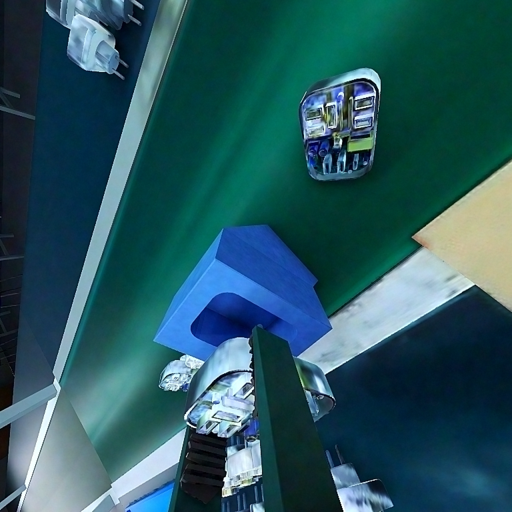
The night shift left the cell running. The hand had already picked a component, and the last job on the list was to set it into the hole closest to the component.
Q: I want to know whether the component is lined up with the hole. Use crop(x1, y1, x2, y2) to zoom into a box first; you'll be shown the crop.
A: crop(120, 180, 360, 420)
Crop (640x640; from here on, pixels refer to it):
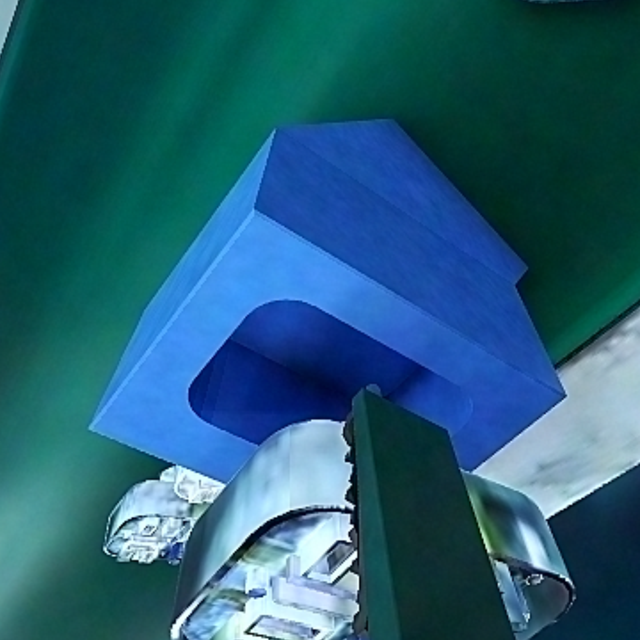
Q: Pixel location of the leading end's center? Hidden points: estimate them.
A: (354, 406)
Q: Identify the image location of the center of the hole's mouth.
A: (333, 405)
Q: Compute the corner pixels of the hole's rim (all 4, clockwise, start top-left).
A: (273, 283), (490, 403), (378, 498), (170, 407)
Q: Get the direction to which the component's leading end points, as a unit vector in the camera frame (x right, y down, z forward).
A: [-0.12, -0.46, 0.88]
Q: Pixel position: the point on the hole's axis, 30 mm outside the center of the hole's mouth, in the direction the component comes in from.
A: (332, 495)
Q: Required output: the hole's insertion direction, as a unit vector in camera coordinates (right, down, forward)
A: [-0.04, -0.47, 0.88]
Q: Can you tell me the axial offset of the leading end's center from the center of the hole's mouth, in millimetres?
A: 0.9 mm
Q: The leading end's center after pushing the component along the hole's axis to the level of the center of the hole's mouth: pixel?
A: (354, 403)
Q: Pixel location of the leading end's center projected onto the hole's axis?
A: (333, 407)
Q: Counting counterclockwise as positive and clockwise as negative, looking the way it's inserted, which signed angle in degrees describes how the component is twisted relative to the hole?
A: 2°
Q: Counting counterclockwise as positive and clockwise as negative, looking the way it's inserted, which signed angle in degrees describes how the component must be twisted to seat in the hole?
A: -2°
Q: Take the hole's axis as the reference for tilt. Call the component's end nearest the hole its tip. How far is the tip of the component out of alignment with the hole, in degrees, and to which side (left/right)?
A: 5 degrees, left
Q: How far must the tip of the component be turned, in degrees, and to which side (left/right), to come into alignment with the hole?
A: 5 degrees, right
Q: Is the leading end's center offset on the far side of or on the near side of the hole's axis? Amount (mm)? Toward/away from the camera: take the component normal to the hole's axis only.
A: Near side, 0.4 mm
